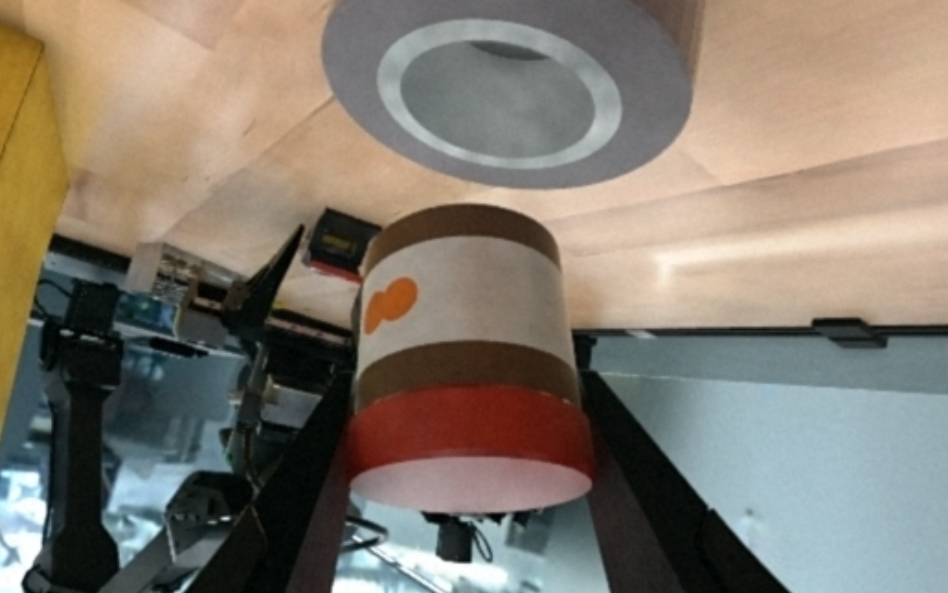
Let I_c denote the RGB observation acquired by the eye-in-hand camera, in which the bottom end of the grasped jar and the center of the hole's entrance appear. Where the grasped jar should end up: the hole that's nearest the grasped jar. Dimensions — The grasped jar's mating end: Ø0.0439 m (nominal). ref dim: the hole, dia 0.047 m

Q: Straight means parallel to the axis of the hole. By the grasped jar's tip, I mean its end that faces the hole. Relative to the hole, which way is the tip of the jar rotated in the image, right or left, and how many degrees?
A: Left, 12 degrees
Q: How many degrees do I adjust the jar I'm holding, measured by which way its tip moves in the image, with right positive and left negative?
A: 12°
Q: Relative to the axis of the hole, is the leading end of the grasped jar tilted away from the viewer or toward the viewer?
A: away
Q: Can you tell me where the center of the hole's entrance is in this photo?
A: (494, 108)
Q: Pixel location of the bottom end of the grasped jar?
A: (460, 261)
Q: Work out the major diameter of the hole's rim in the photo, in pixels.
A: 197
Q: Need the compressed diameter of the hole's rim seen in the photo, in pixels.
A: 114
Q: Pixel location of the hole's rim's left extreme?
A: (400, 89)
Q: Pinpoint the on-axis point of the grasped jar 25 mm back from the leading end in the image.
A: (464, 359)
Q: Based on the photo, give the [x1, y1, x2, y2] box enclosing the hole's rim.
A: [400, 40, 595, 158]
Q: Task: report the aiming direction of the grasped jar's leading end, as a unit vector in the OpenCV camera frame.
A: [0.02, -0.88, 0.48]
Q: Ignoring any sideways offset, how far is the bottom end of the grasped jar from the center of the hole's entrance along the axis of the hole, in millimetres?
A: 39.3 mm
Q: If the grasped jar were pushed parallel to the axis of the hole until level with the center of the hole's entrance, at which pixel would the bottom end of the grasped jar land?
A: (495, 108)
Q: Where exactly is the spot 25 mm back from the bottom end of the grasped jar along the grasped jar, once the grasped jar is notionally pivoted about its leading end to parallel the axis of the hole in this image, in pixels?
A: (436, 366)
